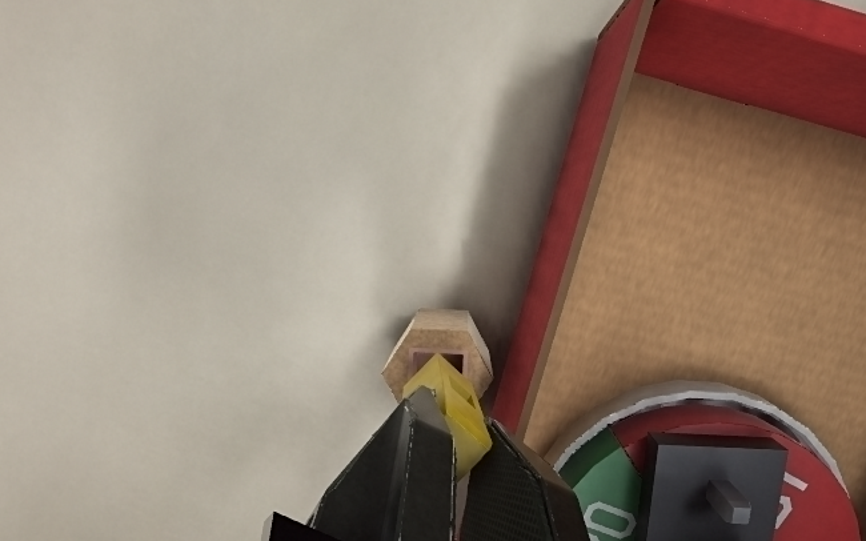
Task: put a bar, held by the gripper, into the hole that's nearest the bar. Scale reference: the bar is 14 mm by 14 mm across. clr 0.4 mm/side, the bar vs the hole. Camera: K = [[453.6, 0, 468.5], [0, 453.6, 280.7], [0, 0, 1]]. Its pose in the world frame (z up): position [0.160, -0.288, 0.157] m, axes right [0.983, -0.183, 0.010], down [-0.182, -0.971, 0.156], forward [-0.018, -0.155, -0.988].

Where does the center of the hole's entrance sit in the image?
(437, 377)

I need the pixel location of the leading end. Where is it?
(437, 385)

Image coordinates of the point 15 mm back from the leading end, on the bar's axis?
(440, 406)

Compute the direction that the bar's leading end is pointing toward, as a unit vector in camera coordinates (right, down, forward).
[-0.12, -0.12, 0.99]

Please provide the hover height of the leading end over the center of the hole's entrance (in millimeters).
6.0 mm

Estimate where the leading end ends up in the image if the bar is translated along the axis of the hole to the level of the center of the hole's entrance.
(438, 377)

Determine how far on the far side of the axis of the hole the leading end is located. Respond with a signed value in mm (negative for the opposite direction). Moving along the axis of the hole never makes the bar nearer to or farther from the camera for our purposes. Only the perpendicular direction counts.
0.1

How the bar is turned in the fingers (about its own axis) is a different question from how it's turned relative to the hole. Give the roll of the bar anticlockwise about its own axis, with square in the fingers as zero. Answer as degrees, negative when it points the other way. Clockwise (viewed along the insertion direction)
-15

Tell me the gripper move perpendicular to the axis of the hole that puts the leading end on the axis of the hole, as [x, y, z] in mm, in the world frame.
[-0.4, 0.3, 0.0]

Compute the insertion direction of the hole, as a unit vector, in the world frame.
[0.00, 0.00, -1.00]

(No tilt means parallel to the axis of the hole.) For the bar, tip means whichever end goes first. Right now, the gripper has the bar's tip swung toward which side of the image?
Left

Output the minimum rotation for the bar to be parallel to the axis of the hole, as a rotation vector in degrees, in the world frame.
[1, -6, 0]

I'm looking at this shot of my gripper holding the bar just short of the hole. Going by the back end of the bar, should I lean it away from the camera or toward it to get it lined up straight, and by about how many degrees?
Away from the camera, 3°

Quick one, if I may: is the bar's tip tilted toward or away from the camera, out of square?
Away

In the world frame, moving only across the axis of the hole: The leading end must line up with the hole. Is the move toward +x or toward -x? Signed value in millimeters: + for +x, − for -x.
-0.4
